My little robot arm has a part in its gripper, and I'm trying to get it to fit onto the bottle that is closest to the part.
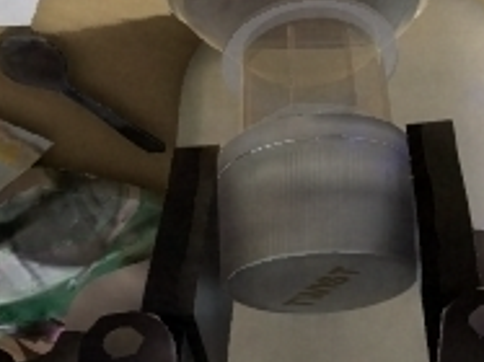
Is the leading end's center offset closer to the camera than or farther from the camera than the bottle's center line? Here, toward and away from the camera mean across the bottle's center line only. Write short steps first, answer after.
Leading end at (314, 161), bottle at (315, 151)
Gap along the axis ≈ 4.7 mm
Pushed straight on, it lands at (313, 138)
Its miss has a component of 12.8 px closer to the camera
Scale that way ≈ 3.64 px/mm
Offset = 12.8 / 3.64 = 3.5 mm
Answer: Closer
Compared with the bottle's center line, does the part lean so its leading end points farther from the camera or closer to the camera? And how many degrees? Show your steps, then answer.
If it were straight, the part would be seen about 54° from end-on
It's seen about 63° from end-on
Its tail end leans 63 - 54 = 9° farther from the camera, so its leading end points closer to the camera
Answer: Closer, 9°
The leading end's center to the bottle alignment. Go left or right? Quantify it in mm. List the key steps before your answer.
Leading end at (314, 161), bottle at (315, 151)
Gap along the axis ≈ 4.7 mm
Pushed straight on, it lands at (313, 138)
Its miss has a component of 1.4 px left
Scale that way ≈ 6.1 px/mm
Offset = 1.4 / 6.1 = 0.2 mm
Answer: Right, 0.2 mm
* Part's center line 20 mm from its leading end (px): (322, 277)
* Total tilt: 10°
